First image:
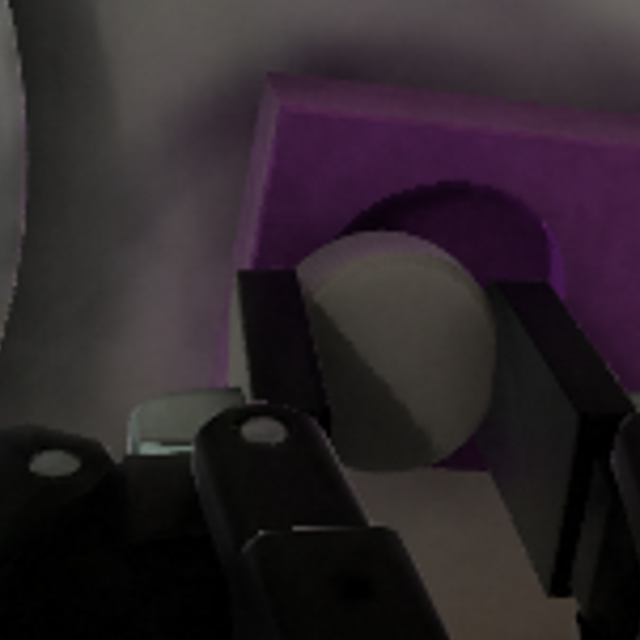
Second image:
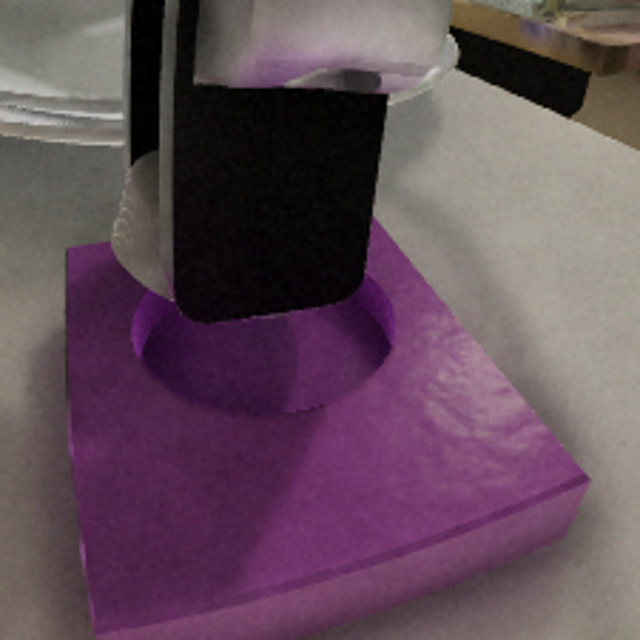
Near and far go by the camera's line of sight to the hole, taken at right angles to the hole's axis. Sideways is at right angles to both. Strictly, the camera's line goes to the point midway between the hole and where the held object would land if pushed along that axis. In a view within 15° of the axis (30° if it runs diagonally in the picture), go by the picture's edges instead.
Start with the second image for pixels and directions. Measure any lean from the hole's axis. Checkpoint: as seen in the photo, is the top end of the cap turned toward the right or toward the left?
right
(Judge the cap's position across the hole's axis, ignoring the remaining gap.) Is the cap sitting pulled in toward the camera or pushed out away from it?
Pushed out away from the camera, 7.4 mm.
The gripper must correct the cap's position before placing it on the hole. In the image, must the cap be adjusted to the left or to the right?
To the right
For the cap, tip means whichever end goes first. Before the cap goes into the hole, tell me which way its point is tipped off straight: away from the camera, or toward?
Toward
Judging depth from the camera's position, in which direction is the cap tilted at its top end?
Away from the camera's position
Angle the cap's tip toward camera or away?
away
